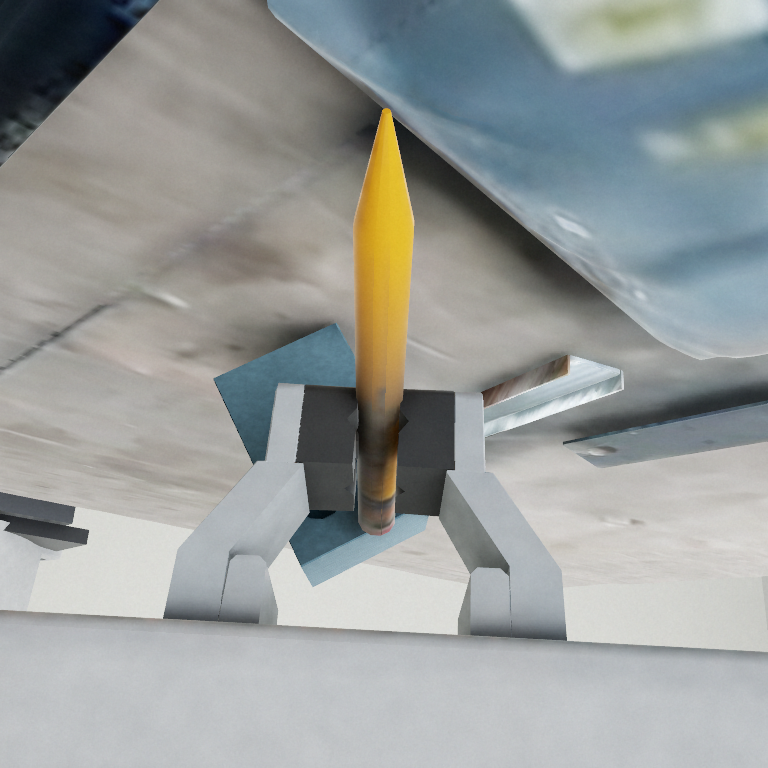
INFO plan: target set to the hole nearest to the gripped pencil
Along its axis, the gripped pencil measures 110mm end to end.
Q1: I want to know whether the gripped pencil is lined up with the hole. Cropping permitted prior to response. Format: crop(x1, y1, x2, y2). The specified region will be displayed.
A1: crop(200, 410, 510, 720)
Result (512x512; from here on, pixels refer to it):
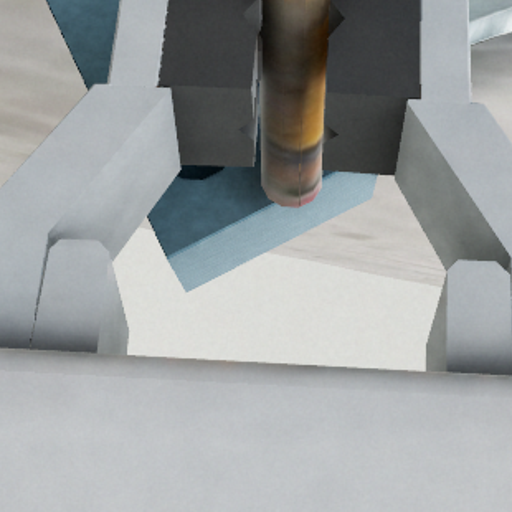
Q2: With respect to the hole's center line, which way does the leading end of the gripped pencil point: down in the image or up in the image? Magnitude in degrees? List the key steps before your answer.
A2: Leading end at (291, 185)
30 mm back along its center line: (294, 76)
If it were straight, that would be at (290, 132)
The difference has a component of 58.1 px up in the image
At about 8.28 px/mm, that's 58.1 / 8.28 = 7.0 mm
Its tail end leans asin(7.0 / 30) = 13° that way, so its leading end points down in the image
Answer: down, 13°
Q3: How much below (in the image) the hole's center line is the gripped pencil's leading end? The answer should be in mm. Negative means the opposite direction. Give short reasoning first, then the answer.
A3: Leading end at (291, 185), hole at (195, 140)
Gap along the axis ≈ 3.1 mm
Pushed straight in, it lands at (291, 190)
Its miss has a component of 49.7 px down in the image
Scale that way ≈ 7.06 px/mm
Offset = 49.7 / 7.06 = 7.0 mm
Answer: 7.0
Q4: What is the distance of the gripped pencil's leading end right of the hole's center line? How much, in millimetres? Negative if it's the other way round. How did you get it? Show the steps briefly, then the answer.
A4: Leading end at (291, 185), hole at (195, 140)
Gap along the axis ≈ 3.1 mm
Pushed straight in, it lands at (291, 190)
Its miss has a component of 96.7 px right
Scale that way ≈ 7.15 px/mm
Offset = 96.7 / 7.15 = 13.5 mm
Answer: 13.5
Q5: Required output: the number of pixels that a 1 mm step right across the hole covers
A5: 7.1
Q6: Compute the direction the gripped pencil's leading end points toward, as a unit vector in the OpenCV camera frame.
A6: [-0.02, 0.57, 0.82]
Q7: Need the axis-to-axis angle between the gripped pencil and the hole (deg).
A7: 14°
